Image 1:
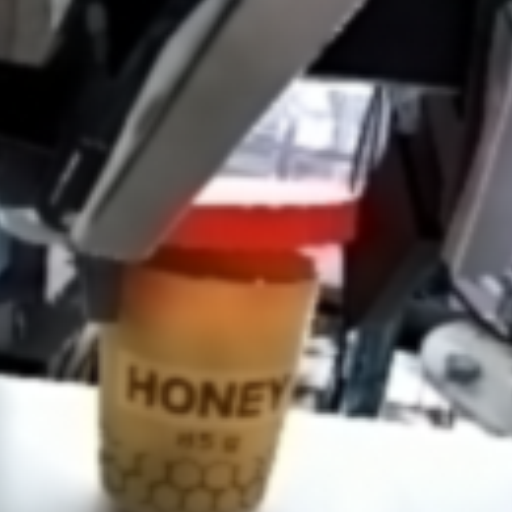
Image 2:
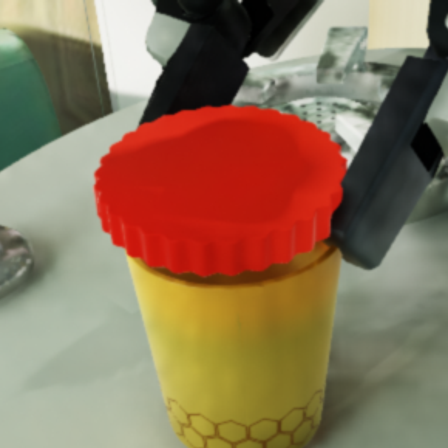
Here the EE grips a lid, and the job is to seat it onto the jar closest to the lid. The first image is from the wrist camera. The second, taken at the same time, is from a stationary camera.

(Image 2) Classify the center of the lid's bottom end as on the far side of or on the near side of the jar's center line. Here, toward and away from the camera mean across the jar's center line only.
far side
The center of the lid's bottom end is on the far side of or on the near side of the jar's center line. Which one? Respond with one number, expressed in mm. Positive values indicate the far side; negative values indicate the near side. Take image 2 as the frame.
2.6
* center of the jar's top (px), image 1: (210, 250)
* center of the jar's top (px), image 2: (231, 223)
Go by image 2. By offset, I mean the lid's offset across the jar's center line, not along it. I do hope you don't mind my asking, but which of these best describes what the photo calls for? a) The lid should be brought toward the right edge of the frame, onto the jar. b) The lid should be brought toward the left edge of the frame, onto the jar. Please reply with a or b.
a
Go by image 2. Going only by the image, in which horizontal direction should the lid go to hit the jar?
Rightward
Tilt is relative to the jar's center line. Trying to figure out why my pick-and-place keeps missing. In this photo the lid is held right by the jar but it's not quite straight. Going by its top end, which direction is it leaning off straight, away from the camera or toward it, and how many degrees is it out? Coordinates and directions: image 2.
Toward the camera, 6.4°
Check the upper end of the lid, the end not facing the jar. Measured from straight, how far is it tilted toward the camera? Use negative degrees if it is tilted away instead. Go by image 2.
6.4°
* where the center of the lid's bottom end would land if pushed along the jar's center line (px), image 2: (220, 217)
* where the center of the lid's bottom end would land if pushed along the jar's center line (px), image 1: (227, 252)
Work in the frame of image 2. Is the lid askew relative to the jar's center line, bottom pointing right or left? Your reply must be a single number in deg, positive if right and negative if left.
-1.2
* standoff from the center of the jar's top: 4.9 mm
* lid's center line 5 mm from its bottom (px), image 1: (230, 203)
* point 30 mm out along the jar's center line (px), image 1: (226, 99)
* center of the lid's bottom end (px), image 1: (229, 228)
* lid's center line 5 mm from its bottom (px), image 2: (217, 176)
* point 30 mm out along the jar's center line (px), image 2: (220, 83)
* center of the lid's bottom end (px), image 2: (218, 197)
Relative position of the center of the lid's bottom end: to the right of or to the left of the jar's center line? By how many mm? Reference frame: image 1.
right, 3.3 mm
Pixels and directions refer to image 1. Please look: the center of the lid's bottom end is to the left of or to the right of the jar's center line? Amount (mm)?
right, 3.3 mm
